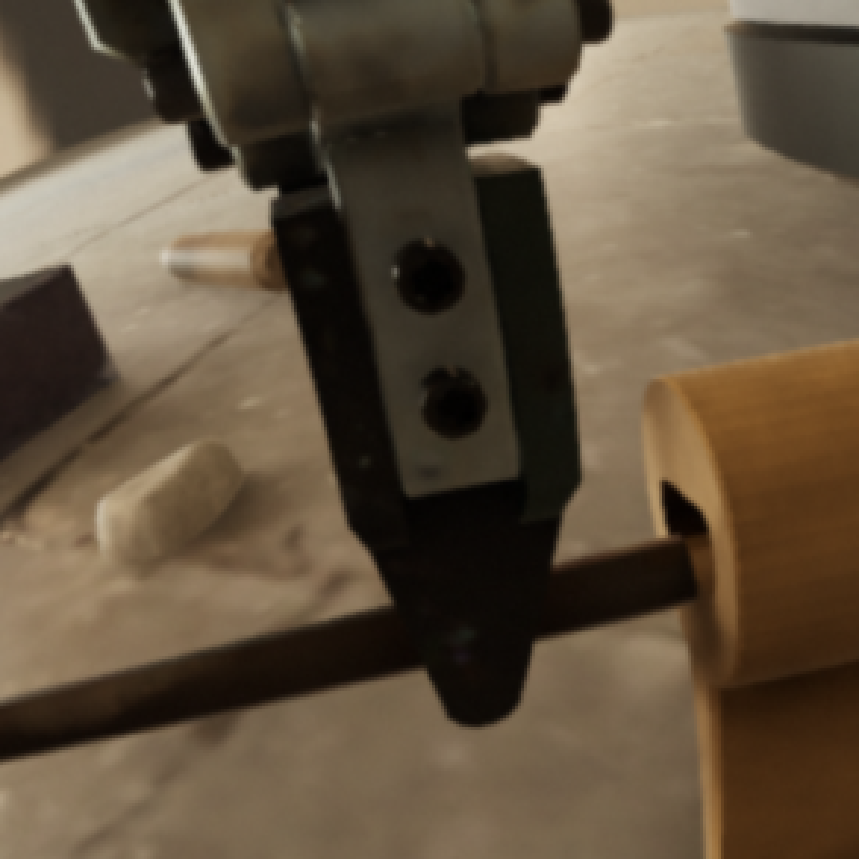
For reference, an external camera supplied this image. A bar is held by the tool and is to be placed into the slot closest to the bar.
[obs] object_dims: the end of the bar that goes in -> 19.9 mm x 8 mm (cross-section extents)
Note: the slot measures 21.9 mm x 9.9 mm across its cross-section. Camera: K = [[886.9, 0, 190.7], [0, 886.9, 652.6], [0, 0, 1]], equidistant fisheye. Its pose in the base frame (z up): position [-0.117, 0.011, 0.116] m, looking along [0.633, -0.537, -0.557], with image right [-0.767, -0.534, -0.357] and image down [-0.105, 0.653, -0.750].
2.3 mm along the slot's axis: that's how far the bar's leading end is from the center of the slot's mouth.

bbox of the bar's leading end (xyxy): [645, 533, 698, 603]
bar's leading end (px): [670, 570]

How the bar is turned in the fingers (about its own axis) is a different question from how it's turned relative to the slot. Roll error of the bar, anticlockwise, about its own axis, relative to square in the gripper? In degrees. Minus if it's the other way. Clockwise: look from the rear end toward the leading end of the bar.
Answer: 34

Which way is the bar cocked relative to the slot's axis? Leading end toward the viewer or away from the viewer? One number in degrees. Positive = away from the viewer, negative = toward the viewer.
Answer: 5

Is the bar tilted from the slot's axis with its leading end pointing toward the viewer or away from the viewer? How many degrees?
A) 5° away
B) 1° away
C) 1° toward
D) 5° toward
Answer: A

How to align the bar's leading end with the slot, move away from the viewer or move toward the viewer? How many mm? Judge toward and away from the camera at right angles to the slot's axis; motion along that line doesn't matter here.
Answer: toward, 2.9 mm

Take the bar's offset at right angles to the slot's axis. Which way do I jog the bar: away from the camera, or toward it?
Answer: toward

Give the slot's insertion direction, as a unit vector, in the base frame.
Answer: [-0.90, -0.44, 0.00]
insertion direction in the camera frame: [0.92, -0.19, -0.33]
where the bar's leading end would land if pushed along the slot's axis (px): [688, 566]

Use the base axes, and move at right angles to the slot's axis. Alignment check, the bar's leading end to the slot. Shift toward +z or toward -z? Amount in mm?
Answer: +z, 4.8 mm
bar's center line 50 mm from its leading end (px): [273, 666]

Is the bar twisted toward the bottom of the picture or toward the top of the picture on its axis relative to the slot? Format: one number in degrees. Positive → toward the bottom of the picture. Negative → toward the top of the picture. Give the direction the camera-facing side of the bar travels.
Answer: -19

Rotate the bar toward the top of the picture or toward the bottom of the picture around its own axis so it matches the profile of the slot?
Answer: down

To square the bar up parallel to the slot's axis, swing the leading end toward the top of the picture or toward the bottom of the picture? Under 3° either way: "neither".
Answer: neither

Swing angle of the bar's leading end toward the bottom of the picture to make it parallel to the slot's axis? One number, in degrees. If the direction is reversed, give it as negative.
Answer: 2
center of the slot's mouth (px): [686, 533]
